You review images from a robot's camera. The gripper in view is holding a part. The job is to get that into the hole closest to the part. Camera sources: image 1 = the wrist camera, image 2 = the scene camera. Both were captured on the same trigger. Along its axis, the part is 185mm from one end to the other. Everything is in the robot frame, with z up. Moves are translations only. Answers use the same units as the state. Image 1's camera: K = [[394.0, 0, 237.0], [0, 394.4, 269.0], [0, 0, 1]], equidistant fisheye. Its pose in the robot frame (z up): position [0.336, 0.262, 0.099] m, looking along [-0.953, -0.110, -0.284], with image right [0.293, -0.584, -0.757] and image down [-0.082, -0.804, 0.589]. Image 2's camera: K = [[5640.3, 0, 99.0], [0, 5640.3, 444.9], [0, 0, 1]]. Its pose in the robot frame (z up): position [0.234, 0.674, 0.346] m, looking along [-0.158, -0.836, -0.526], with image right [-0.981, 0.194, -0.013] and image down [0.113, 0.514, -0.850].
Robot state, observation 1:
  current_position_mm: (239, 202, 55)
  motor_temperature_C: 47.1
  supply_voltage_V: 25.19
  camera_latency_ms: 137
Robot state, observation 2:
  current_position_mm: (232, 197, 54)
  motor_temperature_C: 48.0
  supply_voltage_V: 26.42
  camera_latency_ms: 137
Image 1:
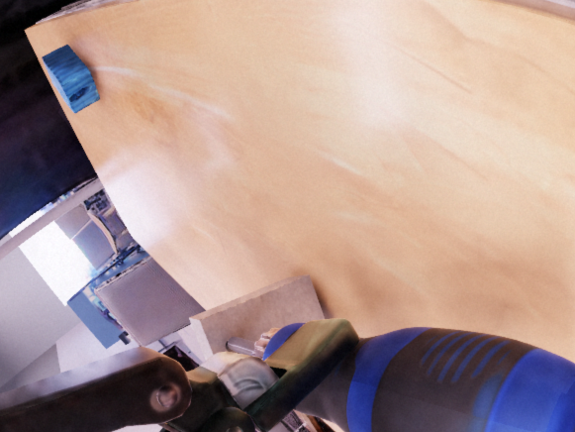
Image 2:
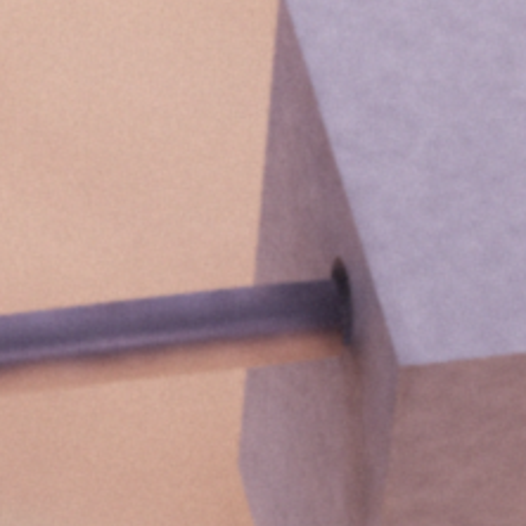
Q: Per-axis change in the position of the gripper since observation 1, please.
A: (-7, -5, -1)
